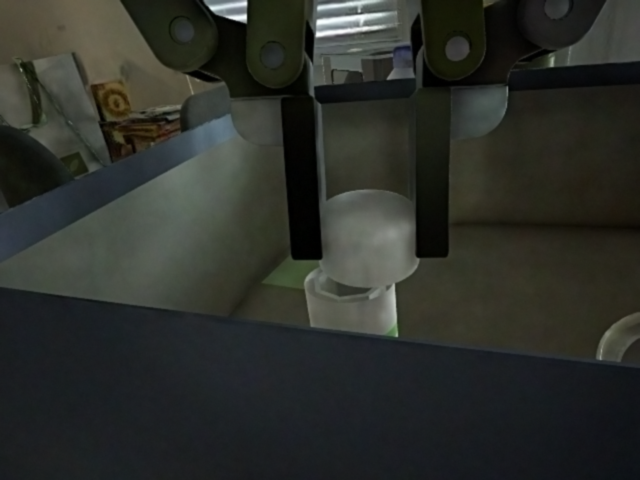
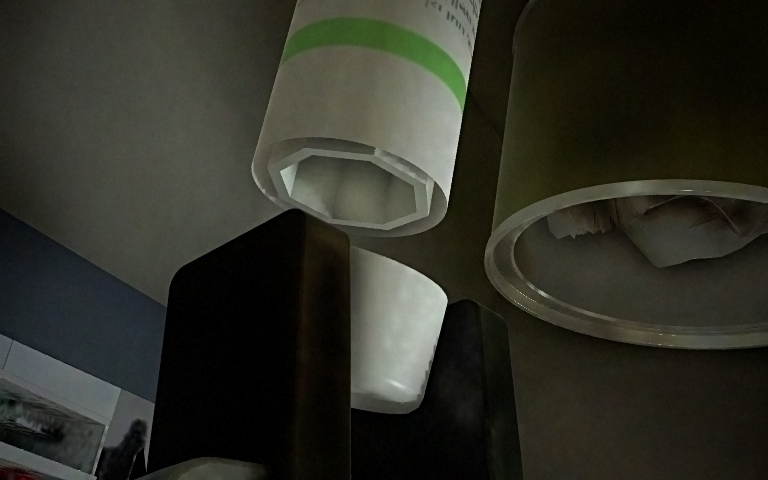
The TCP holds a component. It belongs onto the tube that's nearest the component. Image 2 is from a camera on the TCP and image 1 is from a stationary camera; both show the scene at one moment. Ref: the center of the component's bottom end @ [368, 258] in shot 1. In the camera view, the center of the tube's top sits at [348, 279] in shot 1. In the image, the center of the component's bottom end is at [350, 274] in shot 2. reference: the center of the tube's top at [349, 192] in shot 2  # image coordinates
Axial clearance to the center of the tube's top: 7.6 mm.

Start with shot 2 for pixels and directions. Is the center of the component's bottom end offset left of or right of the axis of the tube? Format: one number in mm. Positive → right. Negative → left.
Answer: 2.0

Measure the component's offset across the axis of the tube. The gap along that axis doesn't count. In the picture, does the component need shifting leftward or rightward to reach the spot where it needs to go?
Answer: It needs shifting leftward.

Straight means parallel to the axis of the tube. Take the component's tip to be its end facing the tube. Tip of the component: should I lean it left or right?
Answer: Left.

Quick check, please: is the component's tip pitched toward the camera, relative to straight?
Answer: Yes

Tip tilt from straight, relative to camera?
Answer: 7° toward the camera.

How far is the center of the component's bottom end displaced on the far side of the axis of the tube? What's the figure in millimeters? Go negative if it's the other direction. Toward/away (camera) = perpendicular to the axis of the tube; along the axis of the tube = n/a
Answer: 6.2

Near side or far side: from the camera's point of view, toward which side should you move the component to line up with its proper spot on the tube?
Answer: Near side

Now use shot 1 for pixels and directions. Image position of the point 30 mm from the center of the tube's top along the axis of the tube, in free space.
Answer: [338, 170]

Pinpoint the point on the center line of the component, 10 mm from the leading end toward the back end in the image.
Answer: [366, 224]

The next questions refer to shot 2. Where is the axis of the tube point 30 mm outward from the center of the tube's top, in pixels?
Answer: [296, 449]

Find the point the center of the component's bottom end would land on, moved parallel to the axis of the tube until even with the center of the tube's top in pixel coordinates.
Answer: [361, 217]

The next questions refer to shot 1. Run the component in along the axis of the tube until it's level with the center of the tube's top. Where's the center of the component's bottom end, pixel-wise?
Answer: [370, 284]
